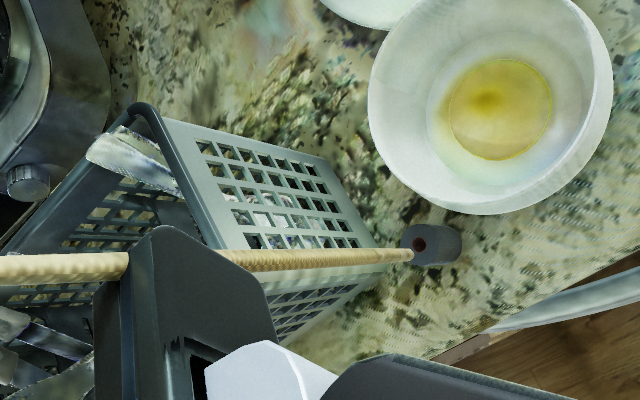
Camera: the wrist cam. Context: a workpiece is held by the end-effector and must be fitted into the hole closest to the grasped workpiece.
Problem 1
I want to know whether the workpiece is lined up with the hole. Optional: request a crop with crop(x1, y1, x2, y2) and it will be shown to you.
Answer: crop(340, 190, 450, 300)
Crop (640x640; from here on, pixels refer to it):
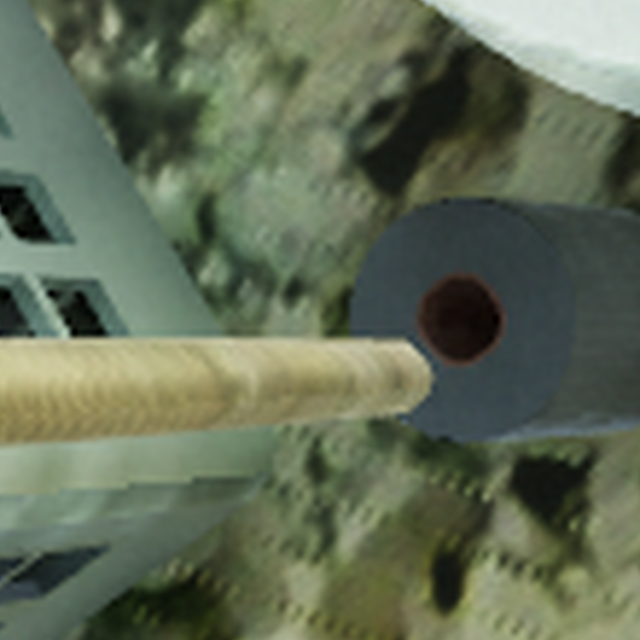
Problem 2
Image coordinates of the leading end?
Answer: (398, 377)
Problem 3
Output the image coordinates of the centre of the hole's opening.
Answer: (460, 319)
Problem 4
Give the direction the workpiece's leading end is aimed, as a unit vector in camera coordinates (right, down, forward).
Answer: [0.34, 0.08, 0.94]
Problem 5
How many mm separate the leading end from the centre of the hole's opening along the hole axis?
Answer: 30.2 mm
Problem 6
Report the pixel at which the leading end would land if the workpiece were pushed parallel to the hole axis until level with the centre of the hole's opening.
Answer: (545, 372)
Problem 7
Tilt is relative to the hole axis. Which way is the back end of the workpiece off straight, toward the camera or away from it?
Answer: Toward the camera, by 12.6°.
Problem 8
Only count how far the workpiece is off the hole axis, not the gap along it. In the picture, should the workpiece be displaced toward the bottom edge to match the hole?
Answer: No
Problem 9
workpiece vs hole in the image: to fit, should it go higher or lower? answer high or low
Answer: high
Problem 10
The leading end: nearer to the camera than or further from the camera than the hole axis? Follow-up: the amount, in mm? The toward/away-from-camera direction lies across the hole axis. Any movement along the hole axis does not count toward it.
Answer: nearer, 7.5 mm
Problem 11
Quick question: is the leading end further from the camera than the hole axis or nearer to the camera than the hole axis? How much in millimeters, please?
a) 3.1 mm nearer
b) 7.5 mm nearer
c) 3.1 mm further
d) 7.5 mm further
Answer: b
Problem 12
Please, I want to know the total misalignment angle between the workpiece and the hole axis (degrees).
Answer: 12.6°
